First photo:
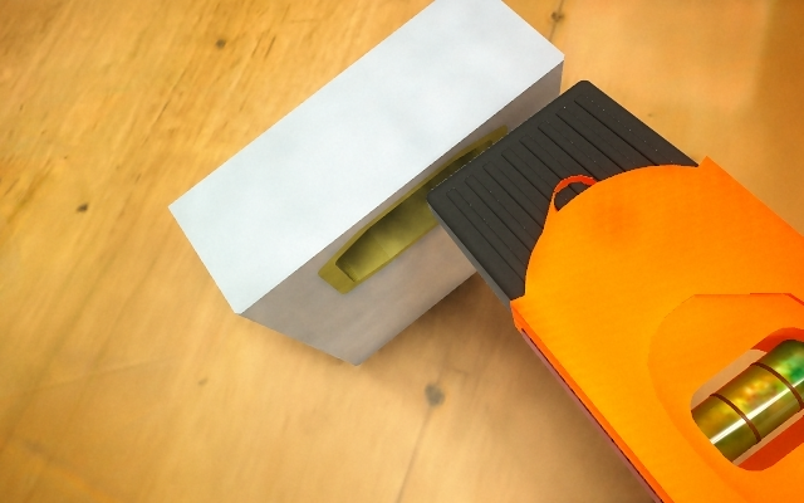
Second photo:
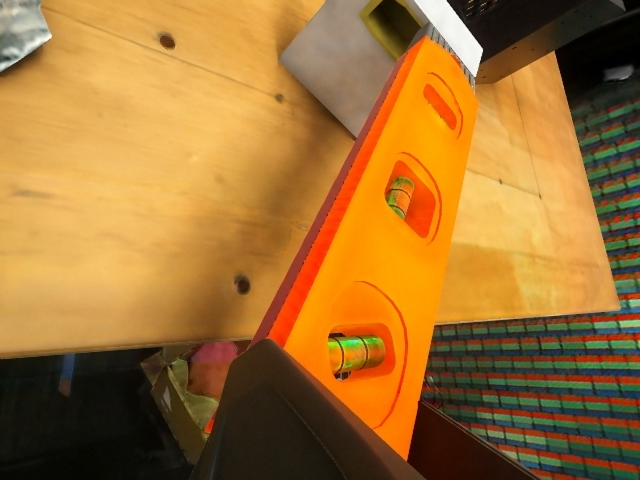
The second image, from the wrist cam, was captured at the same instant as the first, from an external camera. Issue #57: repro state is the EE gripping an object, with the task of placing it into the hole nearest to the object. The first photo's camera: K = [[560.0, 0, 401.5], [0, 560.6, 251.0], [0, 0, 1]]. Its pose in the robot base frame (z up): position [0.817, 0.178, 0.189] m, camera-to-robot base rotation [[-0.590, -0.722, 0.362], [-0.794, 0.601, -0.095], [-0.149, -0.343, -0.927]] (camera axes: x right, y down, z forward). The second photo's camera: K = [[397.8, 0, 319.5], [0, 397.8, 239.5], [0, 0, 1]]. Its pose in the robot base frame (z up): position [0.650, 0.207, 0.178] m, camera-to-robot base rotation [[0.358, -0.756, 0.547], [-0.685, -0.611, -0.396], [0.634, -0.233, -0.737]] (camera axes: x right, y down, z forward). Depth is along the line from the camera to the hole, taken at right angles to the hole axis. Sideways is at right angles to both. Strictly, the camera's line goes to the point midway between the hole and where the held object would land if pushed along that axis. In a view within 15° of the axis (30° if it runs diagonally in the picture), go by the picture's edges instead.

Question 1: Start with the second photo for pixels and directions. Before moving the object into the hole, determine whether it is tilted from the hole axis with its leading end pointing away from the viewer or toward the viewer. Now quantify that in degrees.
away, 4°

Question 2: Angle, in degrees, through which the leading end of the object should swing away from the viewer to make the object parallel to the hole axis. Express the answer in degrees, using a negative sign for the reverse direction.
-4

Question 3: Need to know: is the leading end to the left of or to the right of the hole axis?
right

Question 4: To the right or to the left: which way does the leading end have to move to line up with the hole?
left
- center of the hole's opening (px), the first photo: [419, 213]
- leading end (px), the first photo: [504, 145]
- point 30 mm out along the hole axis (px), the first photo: [506, 314]
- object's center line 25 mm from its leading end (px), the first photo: [590, 234]
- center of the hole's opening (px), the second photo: [403, 38]
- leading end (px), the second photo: [446, 55]
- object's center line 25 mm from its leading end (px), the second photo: [438, 78]
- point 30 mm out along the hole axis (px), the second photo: [389, 67]
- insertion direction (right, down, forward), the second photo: [0.36, -0.76, 0.55]
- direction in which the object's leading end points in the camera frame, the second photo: [0.35, -0.71, 0.61]
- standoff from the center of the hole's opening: 6.0 mm
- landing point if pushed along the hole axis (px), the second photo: [448, 50]
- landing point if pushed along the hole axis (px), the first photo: [485, 126]
